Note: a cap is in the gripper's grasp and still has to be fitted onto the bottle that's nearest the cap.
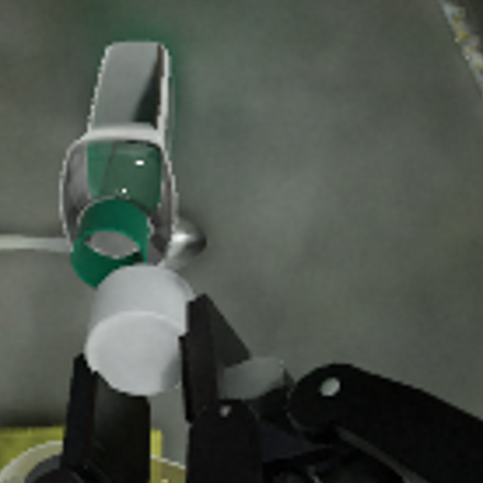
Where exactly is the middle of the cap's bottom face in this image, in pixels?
x=144, y=306

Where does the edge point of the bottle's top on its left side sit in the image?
x=70, y=255

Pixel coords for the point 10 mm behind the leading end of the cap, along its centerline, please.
x=142, y=333

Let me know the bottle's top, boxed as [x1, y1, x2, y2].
[70, 228, 147, 291]

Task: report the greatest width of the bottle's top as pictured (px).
77

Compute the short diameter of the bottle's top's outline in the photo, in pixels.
62

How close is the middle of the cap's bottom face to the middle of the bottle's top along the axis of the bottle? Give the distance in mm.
28.6 mm

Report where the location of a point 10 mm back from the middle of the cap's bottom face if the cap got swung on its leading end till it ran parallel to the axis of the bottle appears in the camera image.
x=142, y=333

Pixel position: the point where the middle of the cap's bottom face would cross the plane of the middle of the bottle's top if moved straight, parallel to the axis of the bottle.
x=151, y=240

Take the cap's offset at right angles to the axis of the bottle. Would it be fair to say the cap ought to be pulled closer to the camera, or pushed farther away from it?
pushed

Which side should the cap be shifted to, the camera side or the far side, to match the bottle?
The far side, 8.0 mm.

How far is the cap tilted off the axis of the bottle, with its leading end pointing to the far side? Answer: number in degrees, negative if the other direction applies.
1

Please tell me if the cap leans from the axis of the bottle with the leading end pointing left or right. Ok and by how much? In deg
0°
